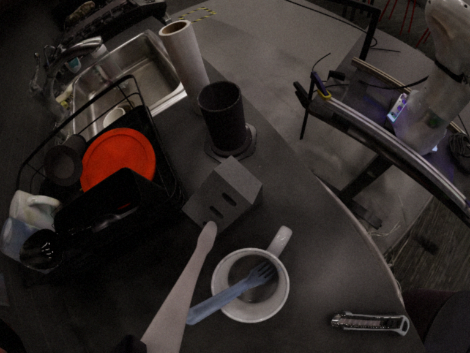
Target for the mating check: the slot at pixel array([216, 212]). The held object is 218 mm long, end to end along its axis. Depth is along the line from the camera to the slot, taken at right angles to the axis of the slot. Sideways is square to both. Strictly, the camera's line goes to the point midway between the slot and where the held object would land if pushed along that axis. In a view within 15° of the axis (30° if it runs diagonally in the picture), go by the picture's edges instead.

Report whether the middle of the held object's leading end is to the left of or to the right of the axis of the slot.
right

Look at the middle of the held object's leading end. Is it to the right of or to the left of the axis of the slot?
right

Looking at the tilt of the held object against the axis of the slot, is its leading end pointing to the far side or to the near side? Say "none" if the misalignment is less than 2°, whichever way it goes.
far side

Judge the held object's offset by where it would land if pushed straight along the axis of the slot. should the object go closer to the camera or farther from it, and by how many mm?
closer to the camera, 8 mm

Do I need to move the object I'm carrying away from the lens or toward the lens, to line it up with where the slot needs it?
I need to move it toward the lens.

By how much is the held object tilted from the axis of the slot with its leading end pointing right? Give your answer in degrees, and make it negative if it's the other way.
-3.6
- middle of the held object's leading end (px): (213, 222)
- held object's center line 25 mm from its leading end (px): (211, 229)
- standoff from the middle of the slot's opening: 8 mm
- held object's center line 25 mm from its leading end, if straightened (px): (204, 235)
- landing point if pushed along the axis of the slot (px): (216, 219)
